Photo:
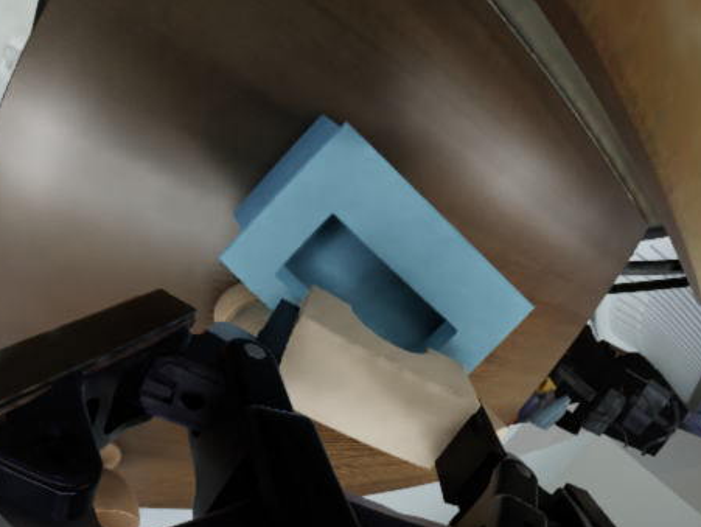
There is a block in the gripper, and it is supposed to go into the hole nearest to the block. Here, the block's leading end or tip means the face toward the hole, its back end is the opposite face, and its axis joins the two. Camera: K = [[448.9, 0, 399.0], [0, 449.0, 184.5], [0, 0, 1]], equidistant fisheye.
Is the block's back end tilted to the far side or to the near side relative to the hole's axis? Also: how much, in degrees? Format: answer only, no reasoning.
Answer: far side, 4 degrees
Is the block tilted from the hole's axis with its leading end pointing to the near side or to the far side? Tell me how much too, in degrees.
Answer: near side, 4 degrees
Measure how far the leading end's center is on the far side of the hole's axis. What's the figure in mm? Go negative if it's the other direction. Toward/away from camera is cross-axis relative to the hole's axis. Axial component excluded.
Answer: 19.2
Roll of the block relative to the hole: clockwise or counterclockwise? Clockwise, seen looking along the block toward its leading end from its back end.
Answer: counterclockwise
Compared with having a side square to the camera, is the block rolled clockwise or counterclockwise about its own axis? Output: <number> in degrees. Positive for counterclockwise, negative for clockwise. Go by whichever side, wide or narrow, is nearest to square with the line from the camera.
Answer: -31
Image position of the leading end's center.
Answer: (368, 358)
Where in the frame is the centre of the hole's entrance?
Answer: (367, 304)
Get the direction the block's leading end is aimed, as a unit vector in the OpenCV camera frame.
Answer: [-0.07, -0.07, 0.99]
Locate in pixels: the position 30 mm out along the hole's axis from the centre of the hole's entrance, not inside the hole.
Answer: (367, 333)
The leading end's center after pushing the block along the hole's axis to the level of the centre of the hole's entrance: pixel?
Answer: (368, 355)
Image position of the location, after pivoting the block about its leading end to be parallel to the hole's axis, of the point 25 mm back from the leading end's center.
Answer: (369, 390)
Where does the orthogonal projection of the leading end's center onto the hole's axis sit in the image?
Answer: (367, 307)
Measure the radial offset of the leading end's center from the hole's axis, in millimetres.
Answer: 19.2 mm
